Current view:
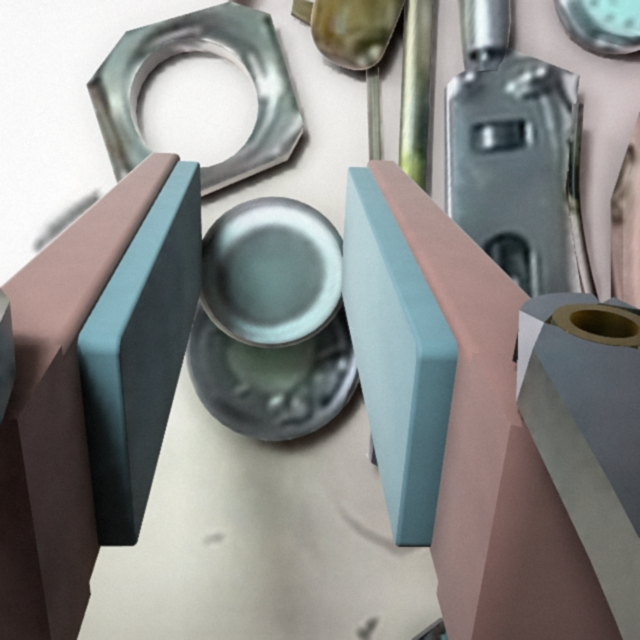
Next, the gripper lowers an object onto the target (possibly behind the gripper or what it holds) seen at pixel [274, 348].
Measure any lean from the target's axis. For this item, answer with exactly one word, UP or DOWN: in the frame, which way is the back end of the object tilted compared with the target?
DOWN
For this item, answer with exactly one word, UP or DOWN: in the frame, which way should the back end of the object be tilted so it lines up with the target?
UP
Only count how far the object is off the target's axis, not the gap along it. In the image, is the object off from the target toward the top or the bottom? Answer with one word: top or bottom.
top
